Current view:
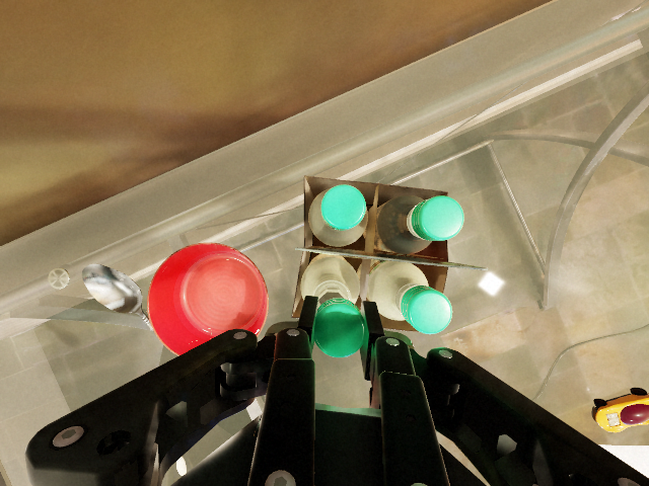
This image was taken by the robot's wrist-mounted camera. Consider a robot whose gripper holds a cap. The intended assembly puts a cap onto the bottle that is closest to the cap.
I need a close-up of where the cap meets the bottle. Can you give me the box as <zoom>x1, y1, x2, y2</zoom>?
<zoom>290, 260, 400, 370</zoom>
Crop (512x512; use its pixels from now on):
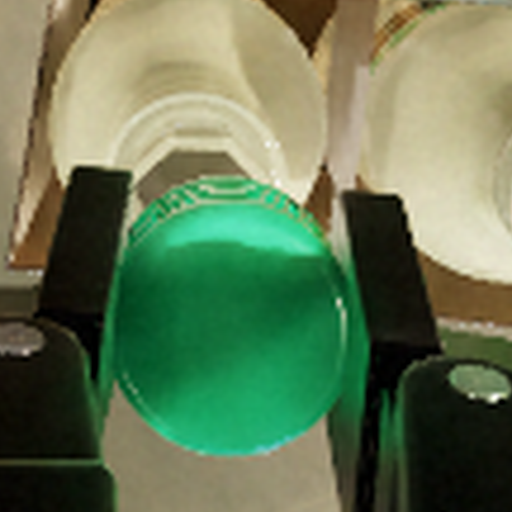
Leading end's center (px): (224, 288)
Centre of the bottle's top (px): (197, 215)
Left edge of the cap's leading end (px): (110, 288)
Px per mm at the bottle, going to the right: 8.2
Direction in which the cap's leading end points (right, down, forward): [0.01, 0.02, 1.00]
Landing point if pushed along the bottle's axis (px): (220, 258)

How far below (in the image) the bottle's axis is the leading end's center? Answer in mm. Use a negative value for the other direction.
5.3

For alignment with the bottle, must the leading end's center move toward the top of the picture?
Yes

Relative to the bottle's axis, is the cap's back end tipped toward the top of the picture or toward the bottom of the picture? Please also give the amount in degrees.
Up, 2 degrees

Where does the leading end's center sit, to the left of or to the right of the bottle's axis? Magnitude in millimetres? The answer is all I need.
Right, 2.8 mm

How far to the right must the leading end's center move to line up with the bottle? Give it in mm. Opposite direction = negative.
-2.8

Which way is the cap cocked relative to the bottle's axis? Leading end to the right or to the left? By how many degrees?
0 degrees

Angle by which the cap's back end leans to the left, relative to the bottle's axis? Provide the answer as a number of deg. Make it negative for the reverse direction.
0
